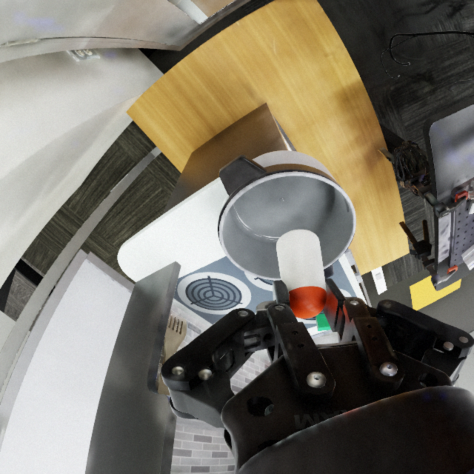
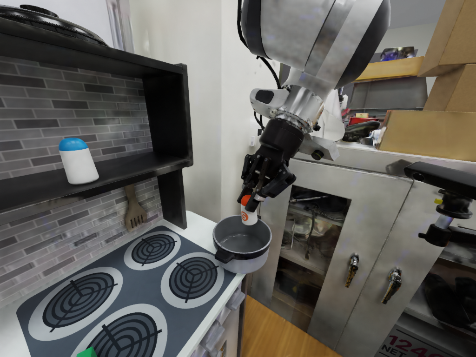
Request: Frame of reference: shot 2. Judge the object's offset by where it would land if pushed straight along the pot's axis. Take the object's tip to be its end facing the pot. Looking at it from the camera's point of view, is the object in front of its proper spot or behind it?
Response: behind

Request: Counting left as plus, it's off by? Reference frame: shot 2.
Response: -14.2 mm

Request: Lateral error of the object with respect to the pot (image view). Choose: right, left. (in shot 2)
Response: Right

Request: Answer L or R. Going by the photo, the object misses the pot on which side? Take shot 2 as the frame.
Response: R

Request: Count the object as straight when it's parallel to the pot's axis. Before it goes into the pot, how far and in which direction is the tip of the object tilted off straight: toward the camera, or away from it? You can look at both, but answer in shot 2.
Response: 4° away from the camera

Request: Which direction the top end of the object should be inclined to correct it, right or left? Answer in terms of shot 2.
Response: It should be inclined to the right.

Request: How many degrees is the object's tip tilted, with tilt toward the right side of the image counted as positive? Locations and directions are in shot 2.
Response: 7°
